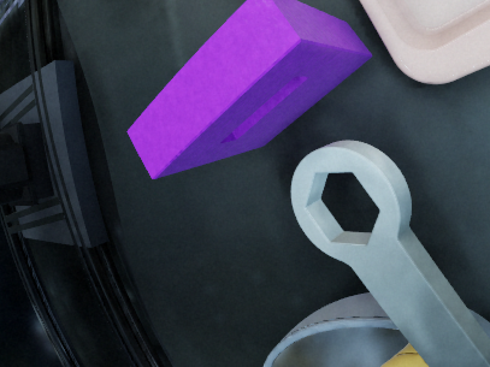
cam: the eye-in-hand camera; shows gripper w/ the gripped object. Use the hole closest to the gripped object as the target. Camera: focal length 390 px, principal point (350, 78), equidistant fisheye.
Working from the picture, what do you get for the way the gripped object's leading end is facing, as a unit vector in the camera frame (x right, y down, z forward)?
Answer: [-0.57, -0.78, 0.25]
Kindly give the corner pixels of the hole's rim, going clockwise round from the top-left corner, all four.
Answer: (219, 143), (295, 76), (310, 76), (237, 139)
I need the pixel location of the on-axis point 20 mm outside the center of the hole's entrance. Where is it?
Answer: (294, 156)
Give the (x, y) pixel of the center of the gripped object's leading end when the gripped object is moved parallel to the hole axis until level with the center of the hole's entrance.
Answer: (272, 93)
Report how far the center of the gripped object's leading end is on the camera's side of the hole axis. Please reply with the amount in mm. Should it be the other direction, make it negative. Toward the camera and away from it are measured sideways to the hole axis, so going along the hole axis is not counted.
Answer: 13
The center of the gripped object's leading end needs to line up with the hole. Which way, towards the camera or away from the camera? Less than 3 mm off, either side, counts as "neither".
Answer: Away
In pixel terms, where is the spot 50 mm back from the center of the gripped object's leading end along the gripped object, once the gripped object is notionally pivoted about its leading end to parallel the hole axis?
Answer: (406, 275)
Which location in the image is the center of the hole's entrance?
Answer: (263, 110)
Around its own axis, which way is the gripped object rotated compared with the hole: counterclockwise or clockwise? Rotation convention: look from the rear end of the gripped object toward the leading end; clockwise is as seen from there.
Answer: Counterclockwise
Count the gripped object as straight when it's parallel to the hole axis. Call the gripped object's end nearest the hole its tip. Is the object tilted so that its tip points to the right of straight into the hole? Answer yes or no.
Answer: yes
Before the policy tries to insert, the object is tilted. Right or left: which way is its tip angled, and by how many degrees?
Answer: Right, 1.7 degrees
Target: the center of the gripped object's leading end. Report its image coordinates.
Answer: (313, 152)
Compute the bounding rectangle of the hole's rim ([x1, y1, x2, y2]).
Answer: [219, 76, 310, 143]
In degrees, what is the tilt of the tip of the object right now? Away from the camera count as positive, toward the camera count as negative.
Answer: +3.6°
